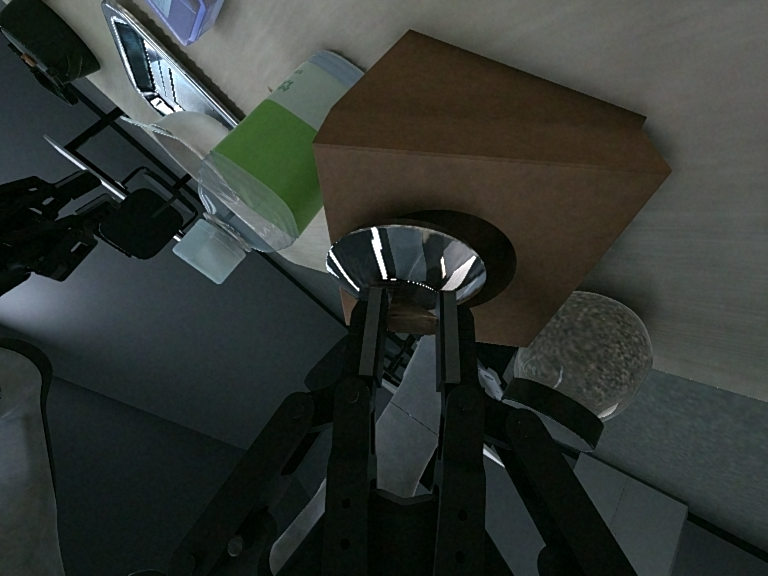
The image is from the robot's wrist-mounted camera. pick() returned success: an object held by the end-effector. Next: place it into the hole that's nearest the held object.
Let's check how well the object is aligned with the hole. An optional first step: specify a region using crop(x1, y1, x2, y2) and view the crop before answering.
crop(160, 20, 580, 440)
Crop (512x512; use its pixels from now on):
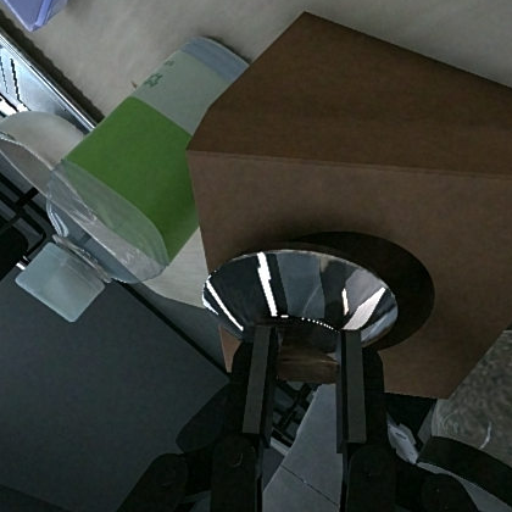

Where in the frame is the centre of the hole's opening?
(336, 304)

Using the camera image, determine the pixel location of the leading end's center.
(299, 298)

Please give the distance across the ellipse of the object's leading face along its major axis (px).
171

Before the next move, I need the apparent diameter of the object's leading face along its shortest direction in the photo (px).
94

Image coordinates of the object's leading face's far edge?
(298, 336)

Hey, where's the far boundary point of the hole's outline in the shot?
(328, 354)

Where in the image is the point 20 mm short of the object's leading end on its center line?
(294, 340)

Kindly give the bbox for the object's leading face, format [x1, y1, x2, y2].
[215, 241, 386, 337]

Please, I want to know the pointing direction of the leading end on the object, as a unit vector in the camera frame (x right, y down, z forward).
[0.13, -0.87, 0.47]

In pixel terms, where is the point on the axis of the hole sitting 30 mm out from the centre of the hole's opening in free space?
(333, 361)

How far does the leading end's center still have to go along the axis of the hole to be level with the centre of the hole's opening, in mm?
6.1 mm

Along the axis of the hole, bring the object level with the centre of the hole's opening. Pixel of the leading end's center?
(300, 287)

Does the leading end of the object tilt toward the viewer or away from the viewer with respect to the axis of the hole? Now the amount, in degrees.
9° toward

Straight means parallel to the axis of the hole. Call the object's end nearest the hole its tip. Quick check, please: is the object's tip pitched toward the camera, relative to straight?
Yes

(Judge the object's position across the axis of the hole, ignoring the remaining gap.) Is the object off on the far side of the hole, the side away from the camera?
No

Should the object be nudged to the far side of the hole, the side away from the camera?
Yes

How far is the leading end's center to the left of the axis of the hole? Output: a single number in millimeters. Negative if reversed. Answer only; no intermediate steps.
+16.3
